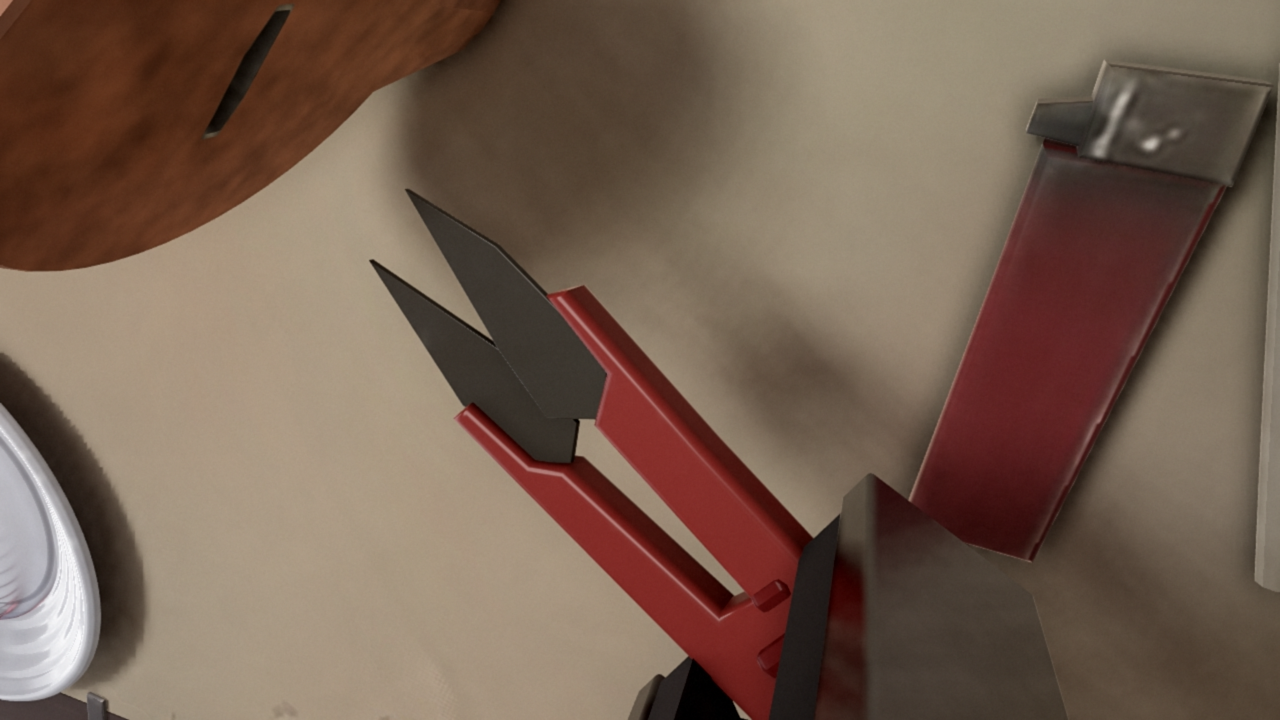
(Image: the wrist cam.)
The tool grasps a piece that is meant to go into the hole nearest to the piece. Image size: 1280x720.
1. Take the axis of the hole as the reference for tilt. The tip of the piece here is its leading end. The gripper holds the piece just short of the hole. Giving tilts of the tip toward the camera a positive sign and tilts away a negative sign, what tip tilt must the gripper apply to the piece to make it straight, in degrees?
+14°

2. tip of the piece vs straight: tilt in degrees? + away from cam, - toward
+14°

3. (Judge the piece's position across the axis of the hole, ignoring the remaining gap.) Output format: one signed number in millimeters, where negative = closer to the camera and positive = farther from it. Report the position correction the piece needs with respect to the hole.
-6
